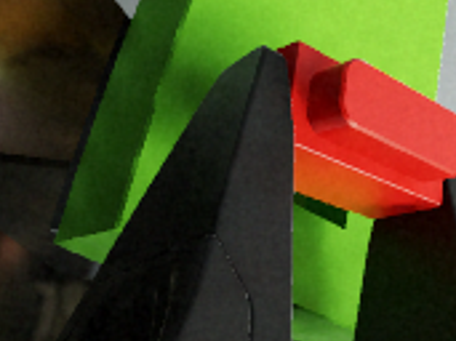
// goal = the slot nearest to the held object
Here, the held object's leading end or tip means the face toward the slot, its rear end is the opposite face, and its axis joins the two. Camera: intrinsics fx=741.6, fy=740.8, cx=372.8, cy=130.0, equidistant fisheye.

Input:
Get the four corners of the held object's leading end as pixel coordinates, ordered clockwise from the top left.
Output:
[230, 68], [379, 139], [372, 220], [214, 161]
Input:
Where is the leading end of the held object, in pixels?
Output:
[305, 149]
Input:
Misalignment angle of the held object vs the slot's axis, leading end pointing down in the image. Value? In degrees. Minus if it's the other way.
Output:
-1
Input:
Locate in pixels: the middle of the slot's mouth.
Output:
[287, 153]
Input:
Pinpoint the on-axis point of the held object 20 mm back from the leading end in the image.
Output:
[401, 123]
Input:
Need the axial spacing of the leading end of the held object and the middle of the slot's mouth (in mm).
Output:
13.4 mm
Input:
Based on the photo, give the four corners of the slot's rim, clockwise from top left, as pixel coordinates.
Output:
[225, 68], [358, 153], [345, 230], [200, 153]
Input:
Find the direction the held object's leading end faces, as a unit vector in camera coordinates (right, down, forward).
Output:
[-0.73, 0.20, 0.65]
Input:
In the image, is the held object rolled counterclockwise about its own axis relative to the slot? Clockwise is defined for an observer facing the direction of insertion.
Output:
yes
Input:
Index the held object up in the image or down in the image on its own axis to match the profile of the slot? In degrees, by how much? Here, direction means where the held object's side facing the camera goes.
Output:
up, 7°
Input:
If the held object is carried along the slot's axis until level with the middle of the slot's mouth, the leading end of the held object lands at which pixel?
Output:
[251, 164]
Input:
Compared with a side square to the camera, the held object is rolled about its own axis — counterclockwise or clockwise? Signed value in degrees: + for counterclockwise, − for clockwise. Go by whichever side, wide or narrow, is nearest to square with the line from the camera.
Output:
-30
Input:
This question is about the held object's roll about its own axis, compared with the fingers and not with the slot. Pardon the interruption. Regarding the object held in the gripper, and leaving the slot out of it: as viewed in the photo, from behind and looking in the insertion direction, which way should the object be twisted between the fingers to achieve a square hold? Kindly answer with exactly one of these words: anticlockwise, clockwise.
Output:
clockwise
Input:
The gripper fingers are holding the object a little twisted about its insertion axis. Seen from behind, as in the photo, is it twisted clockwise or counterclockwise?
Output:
Counterclockwise
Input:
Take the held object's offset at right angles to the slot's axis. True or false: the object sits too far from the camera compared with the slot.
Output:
False
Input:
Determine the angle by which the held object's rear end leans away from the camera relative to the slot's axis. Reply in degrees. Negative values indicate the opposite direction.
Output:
-1
